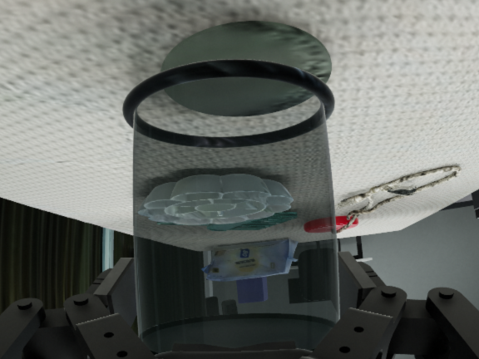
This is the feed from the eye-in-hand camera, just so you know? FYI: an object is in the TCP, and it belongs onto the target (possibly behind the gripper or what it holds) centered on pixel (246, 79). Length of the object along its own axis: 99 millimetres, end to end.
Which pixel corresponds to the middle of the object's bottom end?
(227, 107)
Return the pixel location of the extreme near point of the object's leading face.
(220, 55)
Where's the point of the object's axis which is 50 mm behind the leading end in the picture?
(233, 222)
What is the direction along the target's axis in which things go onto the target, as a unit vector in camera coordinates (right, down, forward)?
[-0.05, -0.96, 0.29]
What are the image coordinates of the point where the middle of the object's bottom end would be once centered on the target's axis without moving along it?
(249, 105)
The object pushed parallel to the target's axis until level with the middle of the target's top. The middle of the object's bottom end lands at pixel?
(226, 81)
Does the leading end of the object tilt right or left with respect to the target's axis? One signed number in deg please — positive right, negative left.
1
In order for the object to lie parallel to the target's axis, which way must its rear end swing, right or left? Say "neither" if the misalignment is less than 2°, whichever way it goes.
neither
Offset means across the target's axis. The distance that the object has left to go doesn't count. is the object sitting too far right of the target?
no
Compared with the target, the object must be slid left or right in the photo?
Right
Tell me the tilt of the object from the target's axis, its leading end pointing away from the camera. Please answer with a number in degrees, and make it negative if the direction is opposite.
-5
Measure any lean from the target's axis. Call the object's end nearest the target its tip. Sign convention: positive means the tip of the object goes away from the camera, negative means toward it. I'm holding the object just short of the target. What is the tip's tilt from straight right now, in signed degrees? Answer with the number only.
-5
